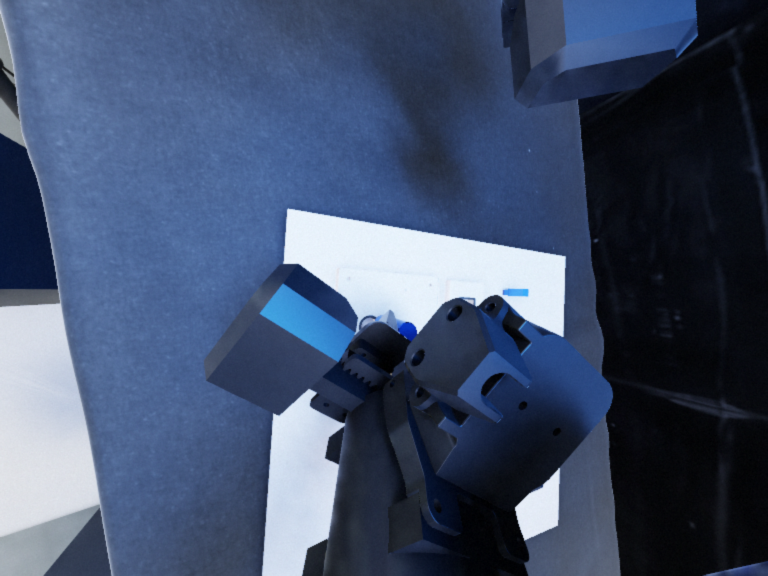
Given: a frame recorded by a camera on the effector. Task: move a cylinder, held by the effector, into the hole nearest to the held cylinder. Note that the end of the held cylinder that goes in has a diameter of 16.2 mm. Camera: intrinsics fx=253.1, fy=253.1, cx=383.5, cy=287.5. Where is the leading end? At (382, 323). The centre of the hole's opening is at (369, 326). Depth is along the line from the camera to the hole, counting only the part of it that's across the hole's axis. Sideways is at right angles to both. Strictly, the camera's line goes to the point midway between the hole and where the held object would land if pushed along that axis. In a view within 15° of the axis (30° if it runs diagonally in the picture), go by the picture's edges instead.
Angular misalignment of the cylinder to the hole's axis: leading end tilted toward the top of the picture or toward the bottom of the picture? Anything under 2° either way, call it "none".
none
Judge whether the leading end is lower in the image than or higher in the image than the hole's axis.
Higher
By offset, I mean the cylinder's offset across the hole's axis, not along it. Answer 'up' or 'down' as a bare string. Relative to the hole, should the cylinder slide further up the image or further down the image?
down
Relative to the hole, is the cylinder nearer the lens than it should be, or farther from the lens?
Farther
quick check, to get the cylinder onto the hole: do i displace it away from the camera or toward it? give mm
toward the camera, 3 mm
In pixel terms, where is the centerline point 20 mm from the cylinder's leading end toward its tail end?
(390, 326)
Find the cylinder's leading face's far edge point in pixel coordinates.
(389, 326)
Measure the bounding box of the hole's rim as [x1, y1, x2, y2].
[361, 317, 377, 335]
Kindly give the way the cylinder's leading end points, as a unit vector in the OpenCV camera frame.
[-0.37, 0.00, 0.93]
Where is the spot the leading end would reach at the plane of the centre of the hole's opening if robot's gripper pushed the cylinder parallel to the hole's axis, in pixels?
(374, 321)
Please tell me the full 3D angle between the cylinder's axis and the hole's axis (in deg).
1
